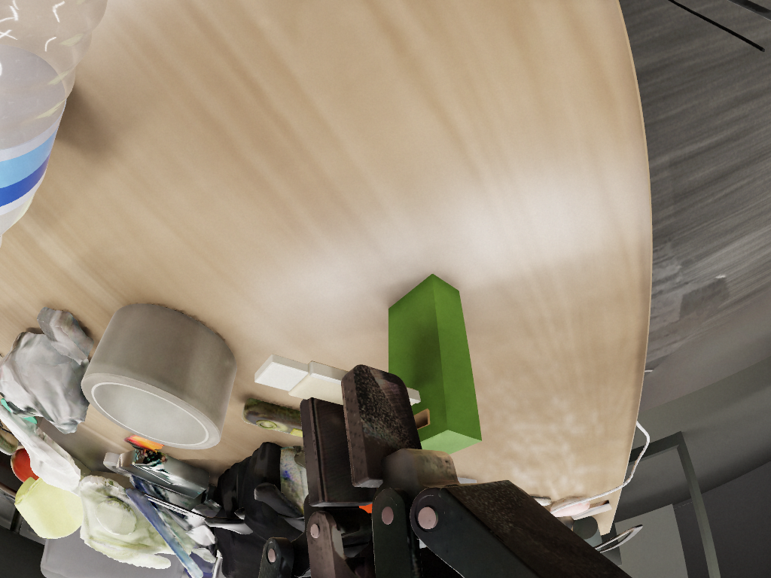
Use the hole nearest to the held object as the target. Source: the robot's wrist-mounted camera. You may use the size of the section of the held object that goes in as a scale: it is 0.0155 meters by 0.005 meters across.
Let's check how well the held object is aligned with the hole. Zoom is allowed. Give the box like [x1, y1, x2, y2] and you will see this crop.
[250, 270, 460, 480]
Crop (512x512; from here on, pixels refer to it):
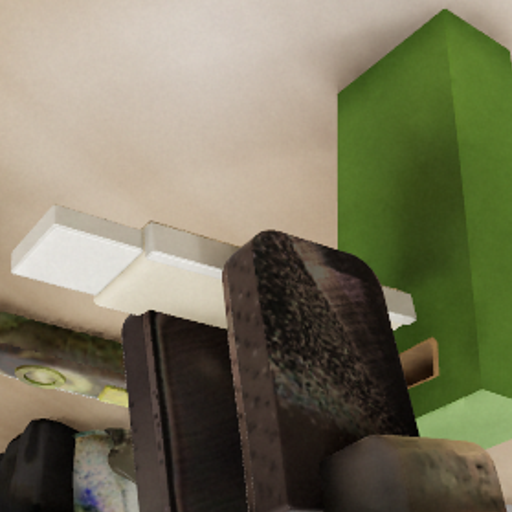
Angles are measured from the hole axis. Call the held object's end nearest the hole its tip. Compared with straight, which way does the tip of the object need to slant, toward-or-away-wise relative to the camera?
Toward the camera
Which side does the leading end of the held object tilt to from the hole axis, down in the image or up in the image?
up
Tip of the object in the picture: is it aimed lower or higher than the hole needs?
higher
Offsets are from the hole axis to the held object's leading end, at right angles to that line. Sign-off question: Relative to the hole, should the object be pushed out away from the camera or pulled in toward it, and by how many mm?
Out away from the camera, 0.9 mm
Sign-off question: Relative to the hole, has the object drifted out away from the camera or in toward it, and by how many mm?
In toward the camera, 0.9 mm
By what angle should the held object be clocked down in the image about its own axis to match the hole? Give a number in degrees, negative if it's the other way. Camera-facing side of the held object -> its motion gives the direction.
6
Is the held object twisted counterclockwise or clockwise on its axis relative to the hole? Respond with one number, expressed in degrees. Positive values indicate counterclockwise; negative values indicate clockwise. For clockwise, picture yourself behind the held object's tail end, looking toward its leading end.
6
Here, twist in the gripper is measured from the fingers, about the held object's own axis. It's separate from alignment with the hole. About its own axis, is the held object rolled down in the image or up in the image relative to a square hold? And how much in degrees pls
up, 1°
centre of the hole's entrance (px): (395, 375)
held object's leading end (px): (378, 328)
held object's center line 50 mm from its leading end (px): (73, 252)
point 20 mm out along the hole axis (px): (290, 338)
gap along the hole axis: 6.8 mm
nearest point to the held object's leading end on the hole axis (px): (361, 364)
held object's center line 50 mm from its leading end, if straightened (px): (76, 202)
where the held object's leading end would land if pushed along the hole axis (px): (412, 341)
